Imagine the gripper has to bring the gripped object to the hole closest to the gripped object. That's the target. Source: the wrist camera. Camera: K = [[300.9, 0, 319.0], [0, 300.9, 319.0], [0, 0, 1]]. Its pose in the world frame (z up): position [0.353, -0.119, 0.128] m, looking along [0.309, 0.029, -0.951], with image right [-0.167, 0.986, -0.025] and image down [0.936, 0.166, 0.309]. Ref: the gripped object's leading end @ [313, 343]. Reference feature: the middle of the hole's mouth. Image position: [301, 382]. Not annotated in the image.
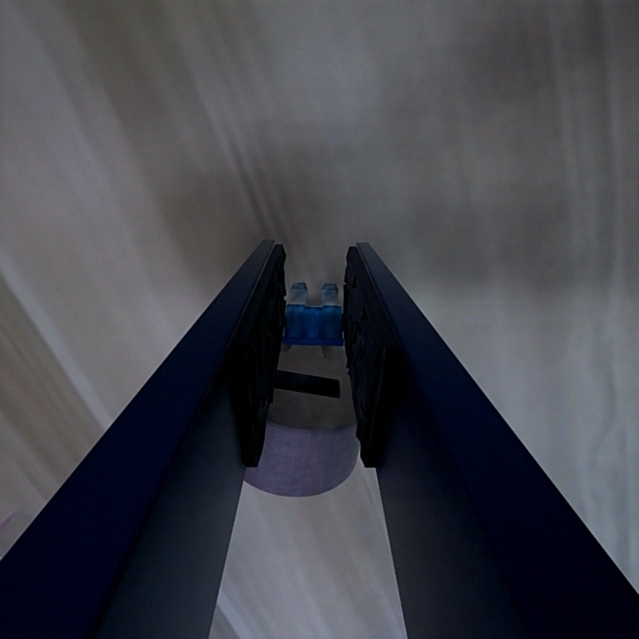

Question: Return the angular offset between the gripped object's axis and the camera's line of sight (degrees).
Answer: 76°

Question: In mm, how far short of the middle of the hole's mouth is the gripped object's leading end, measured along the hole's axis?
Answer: 12.3 mm

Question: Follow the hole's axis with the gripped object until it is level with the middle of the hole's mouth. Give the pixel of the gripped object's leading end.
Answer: [307, 377]

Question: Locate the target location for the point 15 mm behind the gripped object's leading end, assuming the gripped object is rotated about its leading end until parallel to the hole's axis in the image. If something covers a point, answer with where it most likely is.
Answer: [321, 297]

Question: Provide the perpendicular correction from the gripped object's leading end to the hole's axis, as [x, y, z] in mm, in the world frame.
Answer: [0.0, -1.6, 3.6]

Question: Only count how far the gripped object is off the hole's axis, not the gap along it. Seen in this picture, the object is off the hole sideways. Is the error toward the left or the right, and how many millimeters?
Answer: Toward the right, 1.5 mm

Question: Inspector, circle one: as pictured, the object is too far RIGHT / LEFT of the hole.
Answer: Right

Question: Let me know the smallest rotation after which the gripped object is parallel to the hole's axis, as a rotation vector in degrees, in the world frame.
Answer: [0, 8, -8]

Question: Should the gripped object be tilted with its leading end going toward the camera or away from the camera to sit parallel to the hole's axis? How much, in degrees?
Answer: Away, 8°

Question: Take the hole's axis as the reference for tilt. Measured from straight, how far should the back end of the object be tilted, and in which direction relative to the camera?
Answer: 8°, toward the camera

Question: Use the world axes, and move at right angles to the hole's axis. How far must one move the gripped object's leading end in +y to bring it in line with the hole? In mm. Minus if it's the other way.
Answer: -1.6

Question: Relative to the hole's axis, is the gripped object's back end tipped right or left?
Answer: Left

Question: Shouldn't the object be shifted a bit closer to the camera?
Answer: Yes

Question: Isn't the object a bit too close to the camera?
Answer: No
